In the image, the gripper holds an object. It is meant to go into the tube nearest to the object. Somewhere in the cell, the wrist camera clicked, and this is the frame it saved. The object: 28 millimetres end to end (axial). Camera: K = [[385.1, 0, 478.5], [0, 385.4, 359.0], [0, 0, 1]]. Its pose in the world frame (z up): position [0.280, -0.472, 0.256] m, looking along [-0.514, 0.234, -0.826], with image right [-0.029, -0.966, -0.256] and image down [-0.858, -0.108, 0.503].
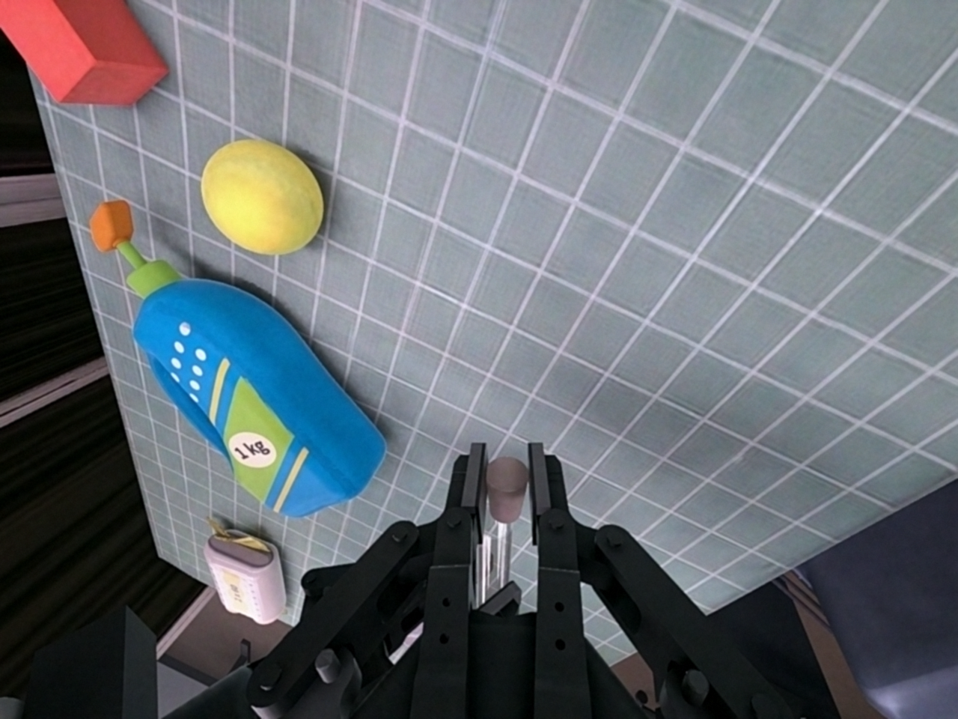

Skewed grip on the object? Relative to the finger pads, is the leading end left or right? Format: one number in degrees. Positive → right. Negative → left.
-4

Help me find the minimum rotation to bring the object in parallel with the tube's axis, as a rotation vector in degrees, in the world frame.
[0, 3, 0]

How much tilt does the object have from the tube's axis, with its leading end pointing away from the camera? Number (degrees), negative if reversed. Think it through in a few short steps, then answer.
If it were straight, the object would be seen about 37° from end-on
It's seen about 34° from end-on
Its tail end leans 37 - 34 = 3° toward the camera, so its leading end points away from the camera
So: 3

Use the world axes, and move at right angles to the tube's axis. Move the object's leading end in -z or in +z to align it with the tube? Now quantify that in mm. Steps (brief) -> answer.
Move right ≈ -4.9 mm, along [-0.03, -0.98, -0.18]
Move away from the camera ≈ 3.0 mm, along [0.01, 0.18, -0.98]
z: -4.9 × -0.18 + 3.0 × -0.98 = -2.1 mm
So: -z, 2.1 mm

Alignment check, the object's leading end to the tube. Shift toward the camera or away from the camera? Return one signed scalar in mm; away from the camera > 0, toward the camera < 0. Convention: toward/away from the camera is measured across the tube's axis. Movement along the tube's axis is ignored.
3.0

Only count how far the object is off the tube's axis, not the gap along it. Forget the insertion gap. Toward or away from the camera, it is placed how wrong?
Too much toward the camera

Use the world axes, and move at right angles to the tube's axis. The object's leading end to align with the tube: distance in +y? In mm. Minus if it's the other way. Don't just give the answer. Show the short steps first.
Move right ≈ -4.9 mm, along [-0.03, -0.98, -0.18]
Move away from the camera ≈ 3.0 mm, along [0.01, 0.18, -0.98]
y: -4.9 × -0.98 + 3.0 × 0.18 = 5.3 mm
So: 5.3

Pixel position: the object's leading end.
[505, 509]

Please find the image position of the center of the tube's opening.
[495, 520]

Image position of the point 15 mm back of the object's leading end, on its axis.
[506, 490]

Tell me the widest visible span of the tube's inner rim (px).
33 px

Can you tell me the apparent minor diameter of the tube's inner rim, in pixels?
29 px

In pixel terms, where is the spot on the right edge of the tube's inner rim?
[511, 521]

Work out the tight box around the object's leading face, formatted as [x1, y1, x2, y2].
[489, 496, 521, 524]

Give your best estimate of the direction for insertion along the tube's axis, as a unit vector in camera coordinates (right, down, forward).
[0.00, 0.85, 0.52]

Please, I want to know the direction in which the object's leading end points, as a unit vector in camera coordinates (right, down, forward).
[0.01, 0.82, 0.57]

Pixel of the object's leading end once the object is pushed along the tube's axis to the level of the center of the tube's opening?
[504, 526]

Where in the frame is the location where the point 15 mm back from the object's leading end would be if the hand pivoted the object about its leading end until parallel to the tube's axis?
[506, 489]

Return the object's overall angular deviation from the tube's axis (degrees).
3 degrees
